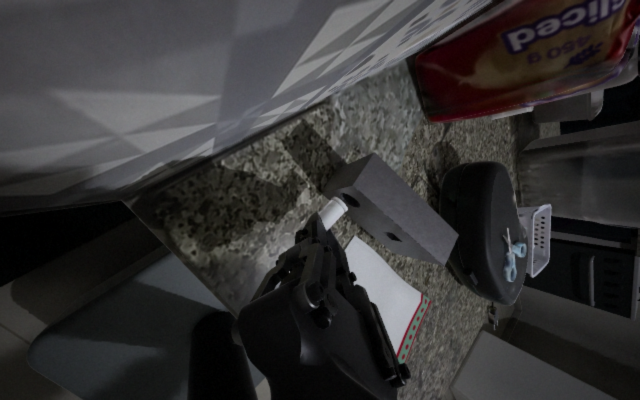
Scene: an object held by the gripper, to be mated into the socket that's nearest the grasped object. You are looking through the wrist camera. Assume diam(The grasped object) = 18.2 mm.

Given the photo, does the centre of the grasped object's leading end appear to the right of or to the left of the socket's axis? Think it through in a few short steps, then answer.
Leading end at (340, 202), socket at (349, 200)
Gap along the axis ≈ 7.8 mm
Pushed straight in, it lands at (345, 196)
Its miss has a component of 6.0 px to the left
Scale that way ≈ 1.05 px/mm
Offset = 6.0 / 1.05 = 5.7 mm
Final answer: left
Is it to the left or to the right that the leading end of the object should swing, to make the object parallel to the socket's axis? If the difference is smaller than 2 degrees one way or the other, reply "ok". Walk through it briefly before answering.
Leading end at (340, 202)
20 mm back along its center line: (326, 218)
If it were straight, that would be at (329, 220)
The difference has a component of 3.7 px to the left
At about 1.09 px/mm, that's 3.7 / 1.09 = 3.4 mm
Its rear end leans asin(3.4 / 20) = 10° that way, so its leading end points to the right
Final answer: left
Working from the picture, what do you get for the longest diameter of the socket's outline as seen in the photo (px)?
24 px
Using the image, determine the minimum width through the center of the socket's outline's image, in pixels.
8 px
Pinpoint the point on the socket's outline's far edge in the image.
(347, 203)
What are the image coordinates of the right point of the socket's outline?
(359, 206)
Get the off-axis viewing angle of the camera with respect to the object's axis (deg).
75 degrees
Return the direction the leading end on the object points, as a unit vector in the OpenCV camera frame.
[0.69, -0.70, 0.20]
